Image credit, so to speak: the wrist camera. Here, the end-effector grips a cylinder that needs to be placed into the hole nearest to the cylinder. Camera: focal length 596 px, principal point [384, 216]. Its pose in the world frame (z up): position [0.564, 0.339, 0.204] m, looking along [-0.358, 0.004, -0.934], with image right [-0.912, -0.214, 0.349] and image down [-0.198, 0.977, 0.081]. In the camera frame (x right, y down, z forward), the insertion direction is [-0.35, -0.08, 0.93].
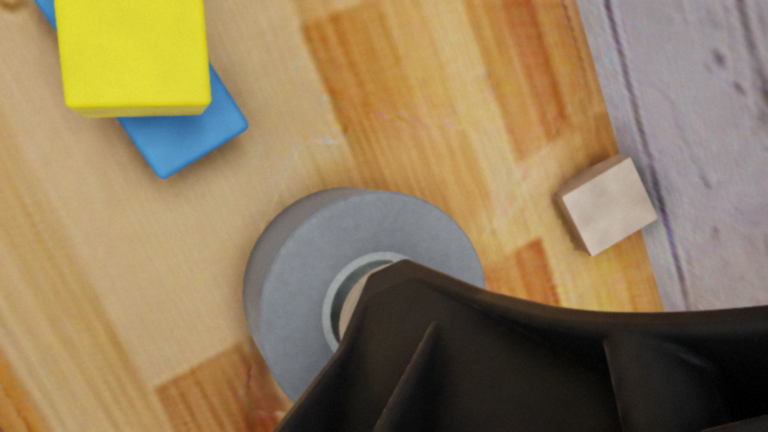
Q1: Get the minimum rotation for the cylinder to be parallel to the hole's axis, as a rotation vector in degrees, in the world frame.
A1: [2, 9, 0]
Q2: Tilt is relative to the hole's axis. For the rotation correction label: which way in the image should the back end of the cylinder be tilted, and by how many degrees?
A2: Left, 8.1°
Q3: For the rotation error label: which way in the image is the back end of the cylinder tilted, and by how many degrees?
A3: Right, 8.1°
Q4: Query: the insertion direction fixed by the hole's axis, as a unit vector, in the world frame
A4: [0.00, 0.00, -1.00]
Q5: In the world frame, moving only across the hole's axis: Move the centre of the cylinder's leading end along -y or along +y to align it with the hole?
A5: +y
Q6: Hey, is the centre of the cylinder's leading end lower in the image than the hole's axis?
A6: no
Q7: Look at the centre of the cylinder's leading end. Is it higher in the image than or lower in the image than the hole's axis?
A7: higher
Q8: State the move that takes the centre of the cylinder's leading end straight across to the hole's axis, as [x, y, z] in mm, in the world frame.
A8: [-5.8, 2.4, 0.0]
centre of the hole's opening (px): [381, 312]
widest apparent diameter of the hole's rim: 107 px
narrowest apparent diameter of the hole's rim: 96 px
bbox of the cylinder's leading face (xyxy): [338, 262, 438, 373]
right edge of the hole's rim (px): [429, 307]
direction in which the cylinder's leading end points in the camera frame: [-0.48, -0.15, 0.87]
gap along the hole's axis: 21.0 mm
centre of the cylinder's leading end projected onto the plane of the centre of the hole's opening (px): [365, 301]
